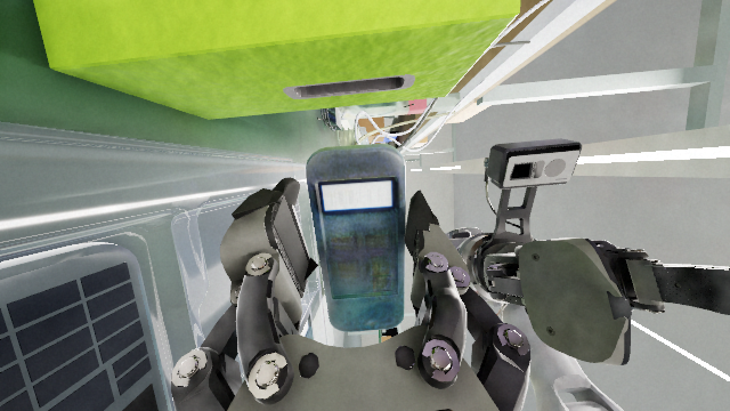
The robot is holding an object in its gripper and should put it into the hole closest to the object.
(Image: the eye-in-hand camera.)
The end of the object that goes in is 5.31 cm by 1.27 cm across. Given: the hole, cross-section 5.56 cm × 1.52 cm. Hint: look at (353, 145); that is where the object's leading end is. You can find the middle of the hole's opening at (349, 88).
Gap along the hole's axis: 29.1 mm
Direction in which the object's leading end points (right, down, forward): [-0.06, -0.93, -0.37]
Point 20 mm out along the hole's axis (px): (352, 128)
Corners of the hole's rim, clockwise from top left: (290, 87), (405, 76), (402, 88), (301, 98)
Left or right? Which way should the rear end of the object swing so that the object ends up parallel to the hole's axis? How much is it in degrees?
0°
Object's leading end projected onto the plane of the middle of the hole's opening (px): (349, 85)
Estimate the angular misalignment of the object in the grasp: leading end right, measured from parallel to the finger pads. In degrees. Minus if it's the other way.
0
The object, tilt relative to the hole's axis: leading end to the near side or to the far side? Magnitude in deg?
14° to the near side
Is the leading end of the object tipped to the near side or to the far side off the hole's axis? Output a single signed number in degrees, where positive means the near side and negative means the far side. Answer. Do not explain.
14
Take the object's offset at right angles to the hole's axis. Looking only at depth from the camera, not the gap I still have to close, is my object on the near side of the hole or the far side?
It's on the near side.
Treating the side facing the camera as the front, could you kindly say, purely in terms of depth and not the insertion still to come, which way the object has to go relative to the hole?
Toward the back
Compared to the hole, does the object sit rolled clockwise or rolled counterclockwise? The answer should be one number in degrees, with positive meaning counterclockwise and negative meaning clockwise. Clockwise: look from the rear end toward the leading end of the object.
-4
